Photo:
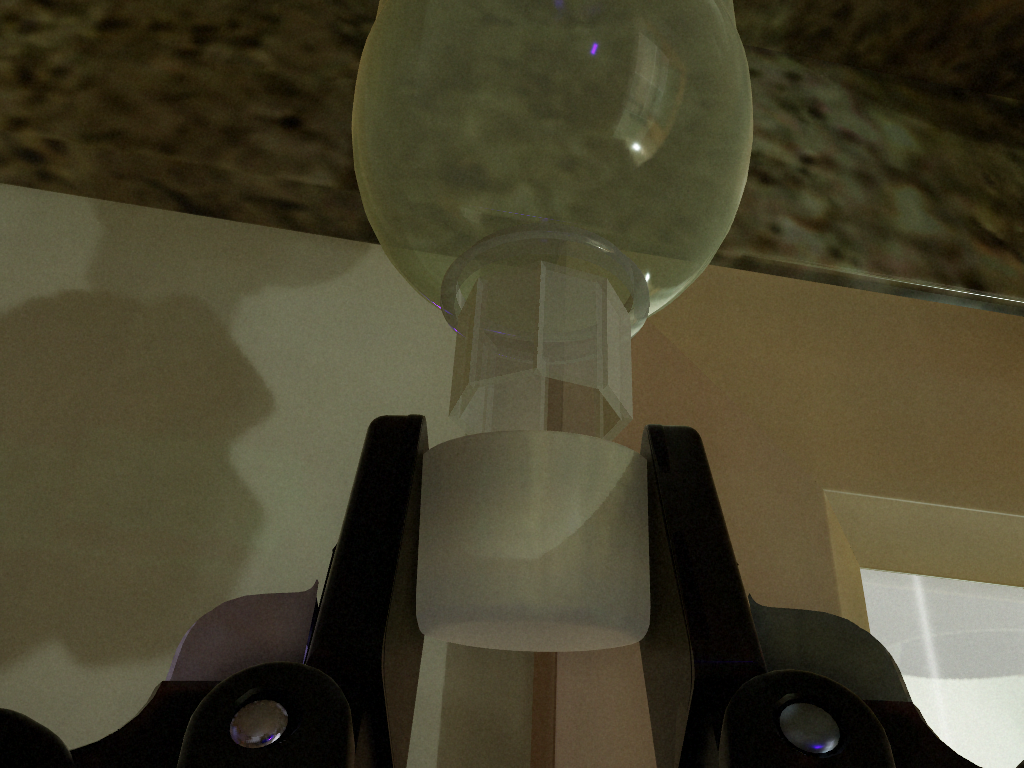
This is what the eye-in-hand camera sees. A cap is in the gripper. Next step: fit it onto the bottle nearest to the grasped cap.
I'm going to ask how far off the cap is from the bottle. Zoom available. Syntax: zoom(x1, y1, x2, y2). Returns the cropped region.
zoom(390, 310, 780, 700)
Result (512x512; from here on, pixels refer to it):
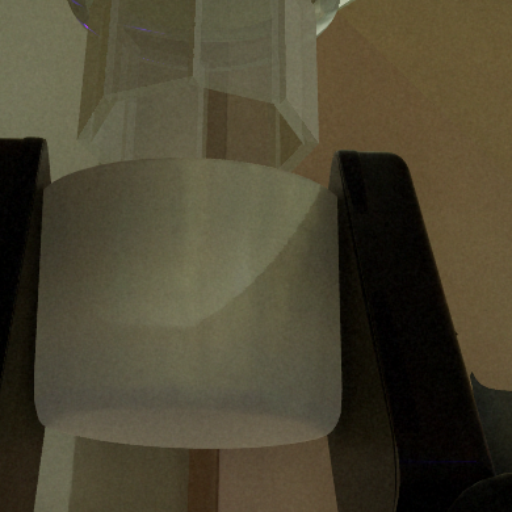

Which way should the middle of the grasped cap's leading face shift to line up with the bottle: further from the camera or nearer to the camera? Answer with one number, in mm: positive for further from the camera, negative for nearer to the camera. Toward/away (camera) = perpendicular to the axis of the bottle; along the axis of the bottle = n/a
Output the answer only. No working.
0.1

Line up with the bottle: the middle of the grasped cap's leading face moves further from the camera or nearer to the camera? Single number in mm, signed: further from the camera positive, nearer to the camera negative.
0.1

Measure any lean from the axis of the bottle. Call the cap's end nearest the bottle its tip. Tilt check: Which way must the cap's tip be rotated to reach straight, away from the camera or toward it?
The tip must be rotated 8° away from the camera.

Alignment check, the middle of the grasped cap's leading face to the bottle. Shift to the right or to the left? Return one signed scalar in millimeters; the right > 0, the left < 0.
0.4
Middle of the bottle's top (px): [196, 141]
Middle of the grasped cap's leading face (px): [190, 211]
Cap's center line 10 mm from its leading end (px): [187, 320]
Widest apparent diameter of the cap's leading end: 309 px
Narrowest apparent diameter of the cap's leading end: 100 px
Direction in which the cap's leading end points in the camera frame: [0.04, -0.91, 0.41]
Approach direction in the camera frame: [0.05, -0.85, 0.53]
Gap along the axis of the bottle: 7.4 mm
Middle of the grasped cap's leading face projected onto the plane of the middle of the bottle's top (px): [193, 141]
